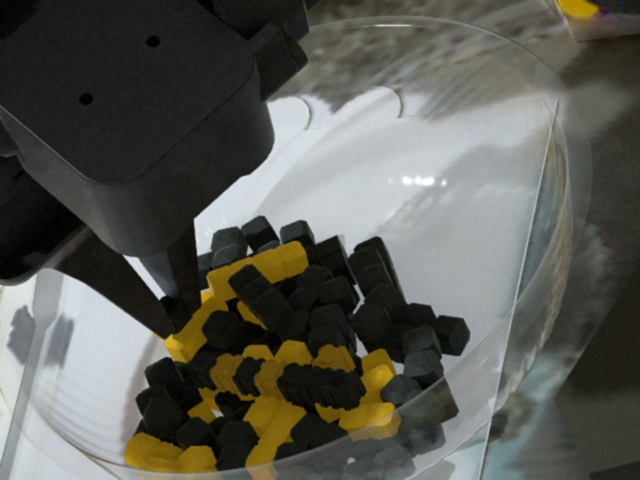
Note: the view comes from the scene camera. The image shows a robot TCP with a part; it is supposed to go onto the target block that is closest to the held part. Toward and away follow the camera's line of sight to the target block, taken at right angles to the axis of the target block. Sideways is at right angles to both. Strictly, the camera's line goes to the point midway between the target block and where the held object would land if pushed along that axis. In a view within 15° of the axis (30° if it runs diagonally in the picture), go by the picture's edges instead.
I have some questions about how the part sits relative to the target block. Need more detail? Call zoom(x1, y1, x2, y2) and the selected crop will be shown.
zoom(100, 270, 270, 440)
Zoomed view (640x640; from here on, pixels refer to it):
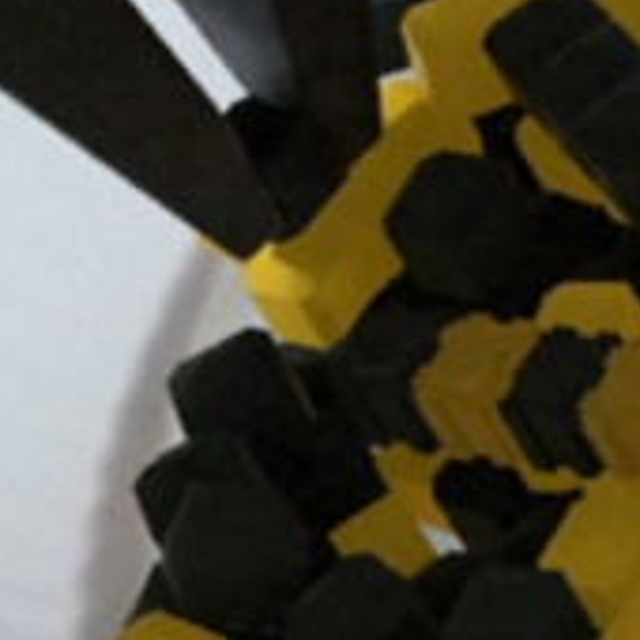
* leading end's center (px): x=288, y=198
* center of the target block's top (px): x=343, y=180
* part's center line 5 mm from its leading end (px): x=254, y=150
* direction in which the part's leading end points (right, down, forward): [0.45, 0.72, 0.53]
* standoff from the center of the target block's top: 3.3 mm
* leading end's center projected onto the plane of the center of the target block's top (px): x=306, y=227
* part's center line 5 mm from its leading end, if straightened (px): x=260, y=154
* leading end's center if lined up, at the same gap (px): x=324, y=151

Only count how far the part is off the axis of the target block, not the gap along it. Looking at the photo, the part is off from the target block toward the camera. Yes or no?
Yes

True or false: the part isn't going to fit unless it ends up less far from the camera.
False

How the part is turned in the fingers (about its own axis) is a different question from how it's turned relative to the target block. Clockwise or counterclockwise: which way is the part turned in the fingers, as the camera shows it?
counterclockwise

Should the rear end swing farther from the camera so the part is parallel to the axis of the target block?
no

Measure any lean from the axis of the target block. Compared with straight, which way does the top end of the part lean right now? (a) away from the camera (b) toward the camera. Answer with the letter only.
a

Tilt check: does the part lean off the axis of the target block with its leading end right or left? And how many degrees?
2° right

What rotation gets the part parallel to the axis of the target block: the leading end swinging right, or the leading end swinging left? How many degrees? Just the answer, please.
2° left

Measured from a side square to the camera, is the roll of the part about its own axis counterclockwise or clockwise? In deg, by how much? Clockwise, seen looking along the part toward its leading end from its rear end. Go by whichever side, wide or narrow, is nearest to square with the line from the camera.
27° counterclockwise

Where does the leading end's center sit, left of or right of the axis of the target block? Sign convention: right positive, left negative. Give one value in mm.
-4.1

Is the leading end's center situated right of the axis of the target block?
no
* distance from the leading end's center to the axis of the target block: 4.7 mm
